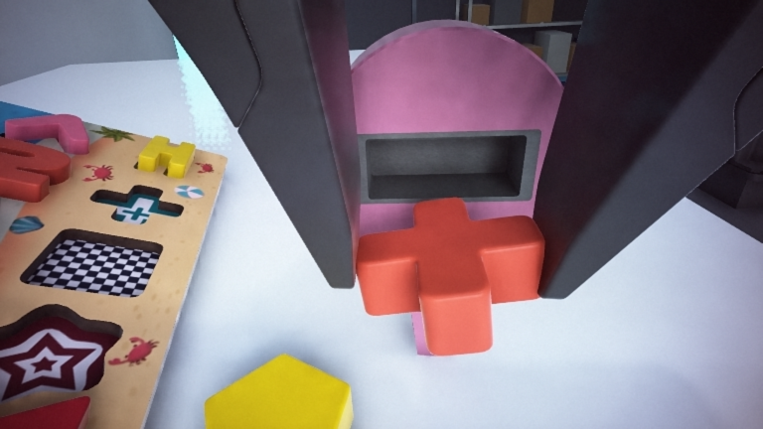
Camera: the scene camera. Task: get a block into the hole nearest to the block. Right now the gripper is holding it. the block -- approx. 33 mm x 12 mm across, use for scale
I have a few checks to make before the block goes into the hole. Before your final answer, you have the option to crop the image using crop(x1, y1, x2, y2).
crop(280, 50, 610, 380)
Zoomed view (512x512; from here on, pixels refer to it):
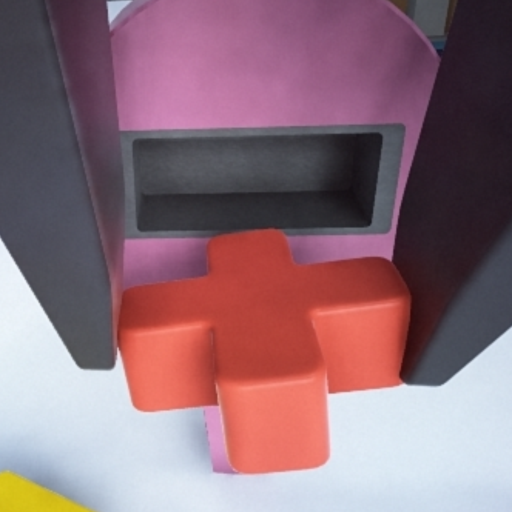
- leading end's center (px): [248, 267]
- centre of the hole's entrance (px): [254, 184]
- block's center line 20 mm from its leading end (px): [263, 351]
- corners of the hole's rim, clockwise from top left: [131, 138], [383, 132], [371, 227], [137, 231]
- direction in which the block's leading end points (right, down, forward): [0.04, -0.47, 0.88]
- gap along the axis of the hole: 10.7 mm
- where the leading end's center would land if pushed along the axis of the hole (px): [242, 233]
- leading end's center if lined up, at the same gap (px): [262, 214]

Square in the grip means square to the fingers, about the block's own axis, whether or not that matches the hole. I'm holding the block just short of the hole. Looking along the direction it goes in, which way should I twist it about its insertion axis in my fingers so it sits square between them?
Clockwise

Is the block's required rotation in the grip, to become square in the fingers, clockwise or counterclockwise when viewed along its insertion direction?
Clockwise

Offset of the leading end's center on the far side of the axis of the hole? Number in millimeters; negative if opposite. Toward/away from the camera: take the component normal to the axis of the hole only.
7.7

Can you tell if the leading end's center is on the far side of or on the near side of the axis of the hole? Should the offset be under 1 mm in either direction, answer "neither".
far side

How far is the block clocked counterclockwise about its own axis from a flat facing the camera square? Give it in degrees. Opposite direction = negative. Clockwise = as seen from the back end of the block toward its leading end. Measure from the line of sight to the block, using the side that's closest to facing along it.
-3.1

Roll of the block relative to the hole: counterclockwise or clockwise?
counterclockwise

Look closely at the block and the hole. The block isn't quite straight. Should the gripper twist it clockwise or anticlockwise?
clockwise
